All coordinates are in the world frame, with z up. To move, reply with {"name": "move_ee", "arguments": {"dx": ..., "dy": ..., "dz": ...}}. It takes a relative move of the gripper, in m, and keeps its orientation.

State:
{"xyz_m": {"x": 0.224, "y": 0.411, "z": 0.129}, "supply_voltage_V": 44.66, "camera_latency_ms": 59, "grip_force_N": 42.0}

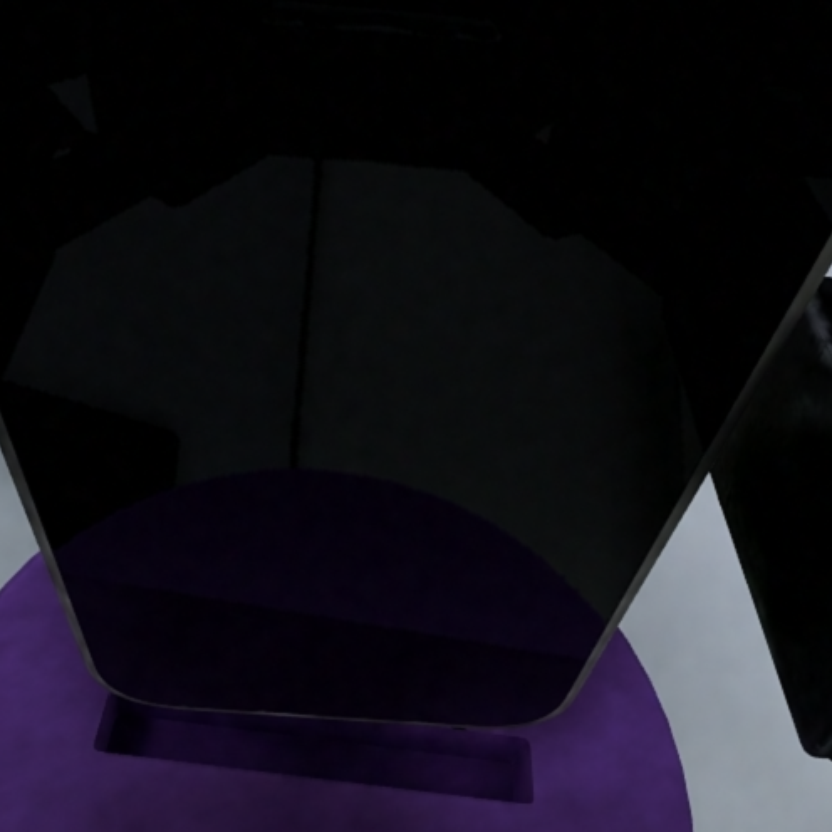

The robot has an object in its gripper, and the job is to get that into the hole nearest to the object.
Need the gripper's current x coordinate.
0.224 m
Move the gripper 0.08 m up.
{"name": "move_ee", "arguments": {"dx": 0.000, "dy": 0.000, "dz": 0.080}}
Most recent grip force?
42.0 N
